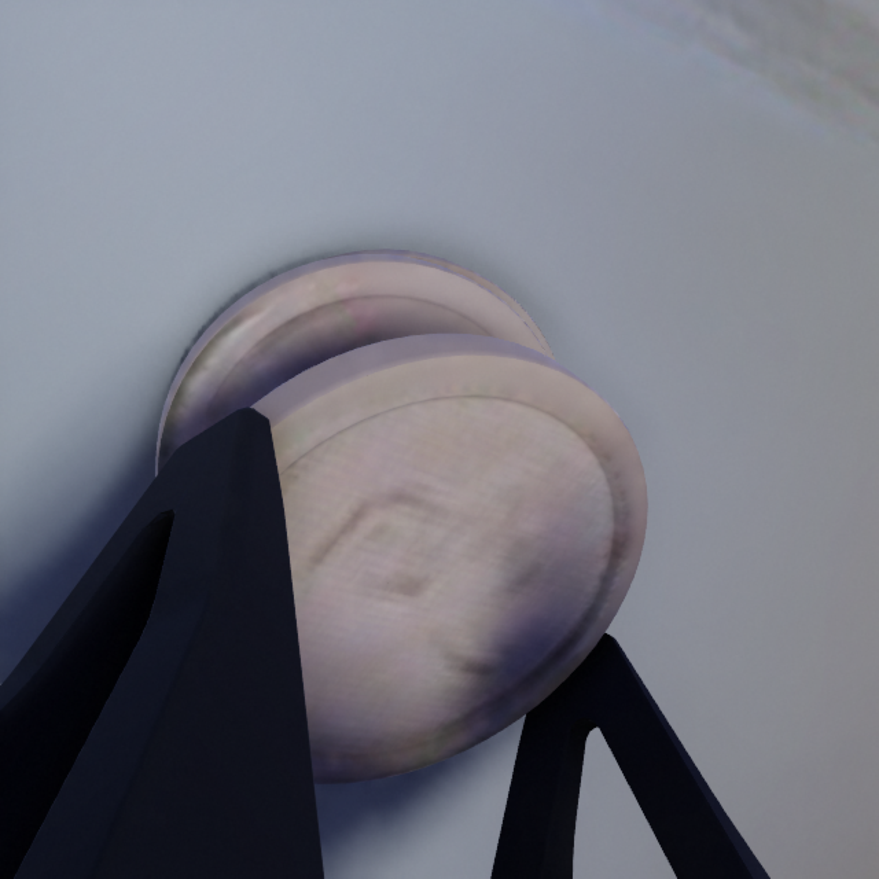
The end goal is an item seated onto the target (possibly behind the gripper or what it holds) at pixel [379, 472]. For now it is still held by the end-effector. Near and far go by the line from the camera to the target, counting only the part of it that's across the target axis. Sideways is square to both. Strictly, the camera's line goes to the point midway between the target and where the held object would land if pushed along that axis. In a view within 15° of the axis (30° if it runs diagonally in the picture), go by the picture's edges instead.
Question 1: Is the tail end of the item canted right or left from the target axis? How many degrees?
Right, 1 degree
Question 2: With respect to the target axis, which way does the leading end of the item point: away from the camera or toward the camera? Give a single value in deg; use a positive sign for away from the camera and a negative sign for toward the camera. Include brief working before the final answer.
Leading end at [410, 564]
10 mm back along its center line: [433, 603]
If it were straight, that would be at [428, 597]
The difference has a component of 8.3 px away from the camera
At about 5.4 px/mm, that's 8.3 / 5.4 = 1.5 mm
Its tail end leans asin(1.5 / 10) = 9° that way, so its leading end points toward the camera
Final answer: -9
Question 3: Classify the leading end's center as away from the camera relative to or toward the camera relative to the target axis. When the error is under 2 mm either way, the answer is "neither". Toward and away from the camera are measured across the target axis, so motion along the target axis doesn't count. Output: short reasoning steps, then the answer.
Leading end at [410, 564], target at [379, 472]
Gap along the axis ≈ 25.4 mm
Pushed straight on, it lands at [373, 497]
Its miss has a component of 18.2 px away from the camera
Scale that way ≈ 4.66 px/mm
Offset = 18.2 / 4.66 = 3.9 mm
Final answer: Away
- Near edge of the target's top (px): [274, 286]
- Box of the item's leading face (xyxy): [146, 329, 620, 745]
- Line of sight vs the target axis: 27 degrees
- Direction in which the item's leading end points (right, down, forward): [-0.38, -0.46, 0.80]
